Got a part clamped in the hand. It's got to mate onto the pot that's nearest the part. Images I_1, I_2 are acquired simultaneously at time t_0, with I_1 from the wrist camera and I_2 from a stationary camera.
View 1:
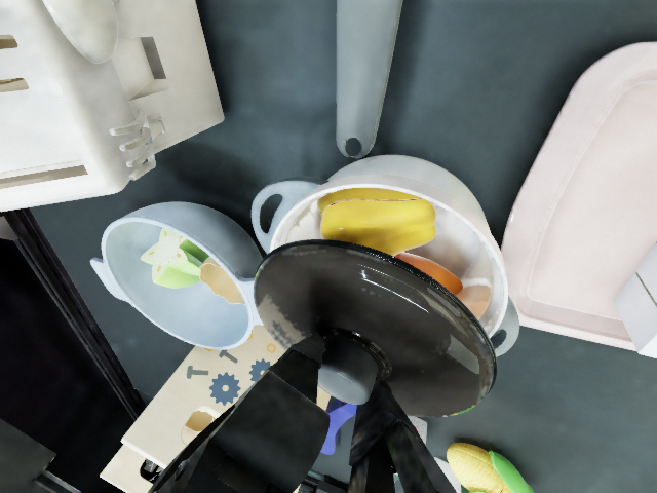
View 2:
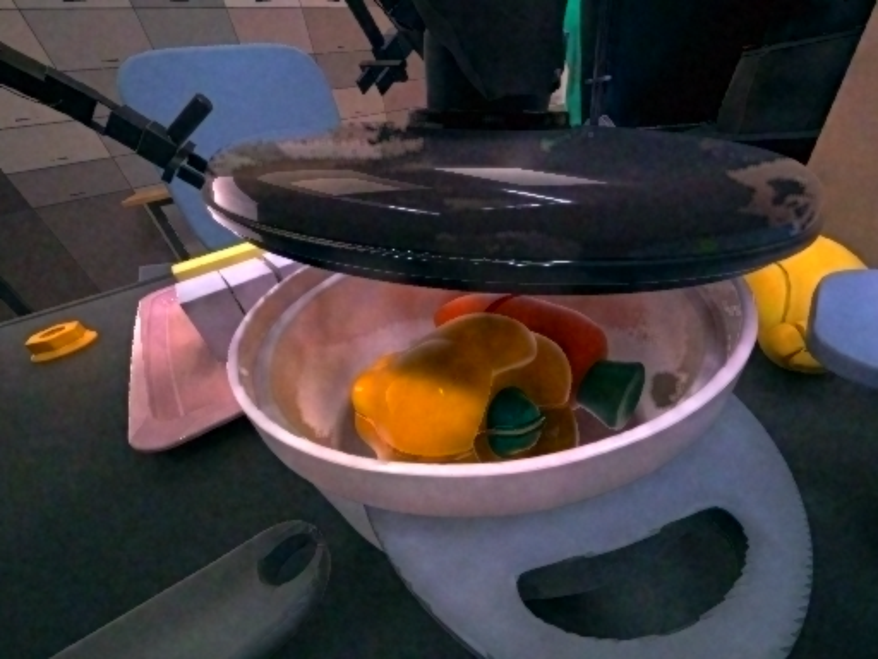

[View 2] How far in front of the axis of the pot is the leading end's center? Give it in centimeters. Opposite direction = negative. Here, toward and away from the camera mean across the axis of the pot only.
-0.42

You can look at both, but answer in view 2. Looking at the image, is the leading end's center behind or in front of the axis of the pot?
behind

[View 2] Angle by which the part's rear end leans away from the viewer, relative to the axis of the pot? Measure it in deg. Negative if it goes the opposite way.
-1

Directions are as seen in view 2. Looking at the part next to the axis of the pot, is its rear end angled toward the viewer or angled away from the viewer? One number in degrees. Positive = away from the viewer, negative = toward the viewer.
-1

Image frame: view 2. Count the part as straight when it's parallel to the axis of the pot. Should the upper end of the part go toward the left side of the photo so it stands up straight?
Yes
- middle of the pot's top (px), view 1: (375, 292)
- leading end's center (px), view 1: (360, 333)
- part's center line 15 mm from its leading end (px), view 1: (348, 360)
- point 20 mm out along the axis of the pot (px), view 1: (366, 322)
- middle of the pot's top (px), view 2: (462, 271)
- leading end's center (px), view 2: (484, 184)
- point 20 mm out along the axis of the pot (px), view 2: (452, 191)
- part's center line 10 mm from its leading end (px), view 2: (489, 135)
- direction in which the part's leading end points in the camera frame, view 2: [-0.01, 0.82, 0.57]
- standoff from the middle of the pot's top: 1.98 cm
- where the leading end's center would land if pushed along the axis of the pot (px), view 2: (490, 261)
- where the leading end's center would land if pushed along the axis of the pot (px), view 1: (370, 303)

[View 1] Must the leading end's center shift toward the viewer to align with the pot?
yes
